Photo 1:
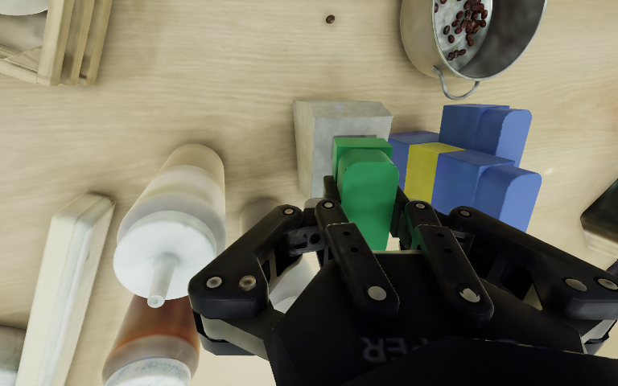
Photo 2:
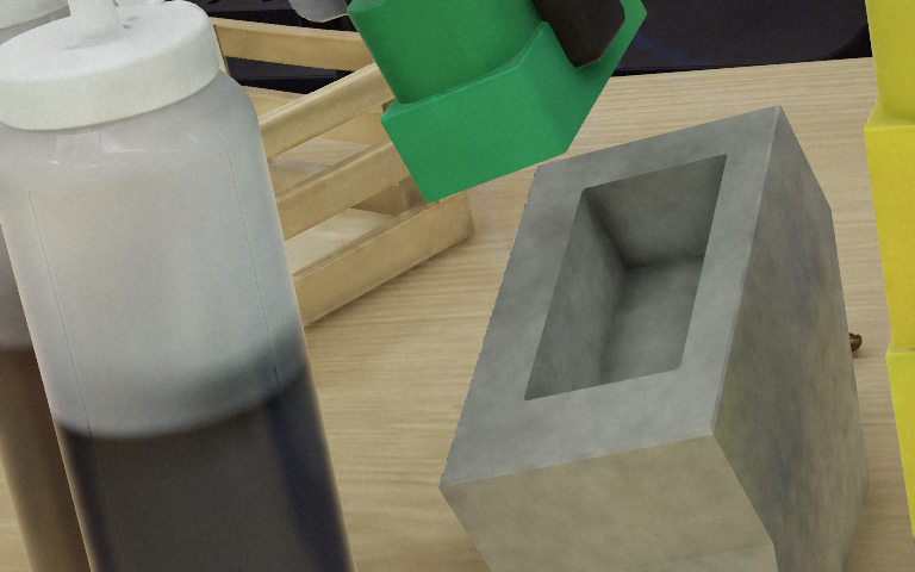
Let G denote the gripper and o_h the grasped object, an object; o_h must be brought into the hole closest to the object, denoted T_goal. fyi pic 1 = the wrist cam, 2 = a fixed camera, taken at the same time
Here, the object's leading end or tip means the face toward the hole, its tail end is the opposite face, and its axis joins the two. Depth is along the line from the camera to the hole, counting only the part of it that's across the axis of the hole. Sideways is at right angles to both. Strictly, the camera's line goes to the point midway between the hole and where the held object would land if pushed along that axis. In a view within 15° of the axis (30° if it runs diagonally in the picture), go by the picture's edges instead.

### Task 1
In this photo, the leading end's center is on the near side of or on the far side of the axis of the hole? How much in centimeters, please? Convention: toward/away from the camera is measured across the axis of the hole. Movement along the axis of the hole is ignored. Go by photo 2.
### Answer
far side, 1.50 cm
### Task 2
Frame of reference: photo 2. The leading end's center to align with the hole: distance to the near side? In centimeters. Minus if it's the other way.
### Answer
1.50
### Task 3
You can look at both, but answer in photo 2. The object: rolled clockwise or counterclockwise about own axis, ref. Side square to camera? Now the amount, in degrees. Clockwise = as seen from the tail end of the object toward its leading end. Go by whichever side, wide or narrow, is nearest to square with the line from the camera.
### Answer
clockwise, 27 degrees
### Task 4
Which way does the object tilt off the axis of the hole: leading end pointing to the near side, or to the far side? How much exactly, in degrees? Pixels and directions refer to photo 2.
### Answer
near side, 13 degrees
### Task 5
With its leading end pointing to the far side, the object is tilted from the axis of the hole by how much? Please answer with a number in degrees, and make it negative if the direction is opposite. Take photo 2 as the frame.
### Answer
-13
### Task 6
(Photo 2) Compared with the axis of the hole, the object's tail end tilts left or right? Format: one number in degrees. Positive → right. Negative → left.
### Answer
0
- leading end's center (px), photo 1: (354, 184)
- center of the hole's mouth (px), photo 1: (349, 172)
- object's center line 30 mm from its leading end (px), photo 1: (363, 206)
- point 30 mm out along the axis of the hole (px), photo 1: (358, 195)
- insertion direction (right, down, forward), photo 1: [-0.11, -0.62, 0.78]
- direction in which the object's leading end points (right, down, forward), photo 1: [-0.01, -0.45, 0.89]
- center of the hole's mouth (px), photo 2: (628, 273)
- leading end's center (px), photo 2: (540, 104)
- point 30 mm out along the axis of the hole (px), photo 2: (565, 158)
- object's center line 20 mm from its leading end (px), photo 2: (493, 17)
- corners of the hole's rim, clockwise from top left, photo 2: (582, 188), (727, 153), (679, 368), (522, 401)
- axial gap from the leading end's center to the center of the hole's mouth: 3.45 cm
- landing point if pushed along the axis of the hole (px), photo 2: (612, 235)
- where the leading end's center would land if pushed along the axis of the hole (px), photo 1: (343, 157)
